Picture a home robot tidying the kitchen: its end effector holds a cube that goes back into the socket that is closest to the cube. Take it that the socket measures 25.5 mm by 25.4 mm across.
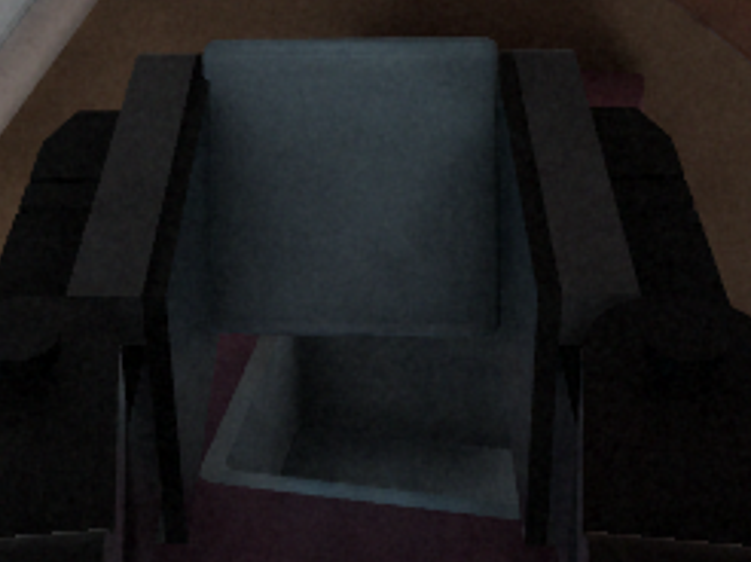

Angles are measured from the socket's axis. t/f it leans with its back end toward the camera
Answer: false
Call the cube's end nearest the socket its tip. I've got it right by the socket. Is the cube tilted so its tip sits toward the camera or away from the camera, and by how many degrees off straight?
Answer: Tip toward the camera, 24°
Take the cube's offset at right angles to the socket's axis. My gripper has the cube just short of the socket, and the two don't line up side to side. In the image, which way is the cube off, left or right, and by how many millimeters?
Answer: Left, 2.9 mm
